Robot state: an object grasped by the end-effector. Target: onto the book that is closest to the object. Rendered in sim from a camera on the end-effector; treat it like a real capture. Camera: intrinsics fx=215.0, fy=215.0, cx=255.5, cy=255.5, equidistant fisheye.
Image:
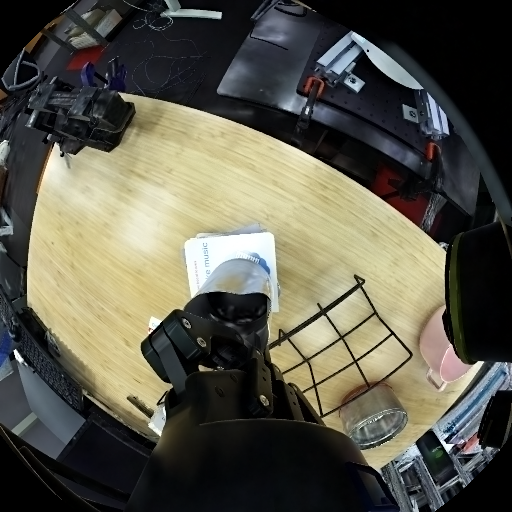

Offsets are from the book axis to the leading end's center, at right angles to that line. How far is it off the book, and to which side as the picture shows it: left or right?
10 mm to the right
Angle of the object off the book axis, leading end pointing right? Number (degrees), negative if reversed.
0
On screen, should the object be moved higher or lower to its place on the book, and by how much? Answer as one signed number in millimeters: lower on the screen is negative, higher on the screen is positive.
+16 mm
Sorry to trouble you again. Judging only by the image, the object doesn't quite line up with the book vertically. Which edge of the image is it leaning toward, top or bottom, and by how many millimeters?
Bottom, 16 mm
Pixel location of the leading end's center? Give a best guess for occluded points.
x=239, y=292
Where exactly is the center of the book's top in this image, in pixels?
x=230, y=276
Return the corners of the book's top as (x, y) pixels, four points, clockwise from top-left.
x=183, y=240, x=273, y=231, x=279, y=312, x=194, y=315
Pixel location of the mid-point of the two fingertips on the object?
x=252, y=345
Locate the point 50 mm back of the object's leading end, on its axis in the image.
x=231, y=310
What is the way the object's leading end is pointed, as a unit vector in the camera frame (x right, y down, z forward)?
[0.07, -0.17, 0.98]
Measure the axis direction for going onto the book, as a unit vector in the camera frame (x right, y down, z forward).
[0.08, -0.14, 0.99]
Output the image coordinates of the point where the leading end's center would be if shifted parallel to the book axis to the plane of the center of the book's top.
x=239, y=291
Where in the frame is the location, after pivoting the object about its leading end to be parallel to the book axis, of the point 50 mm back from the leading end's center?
x=230, y=309
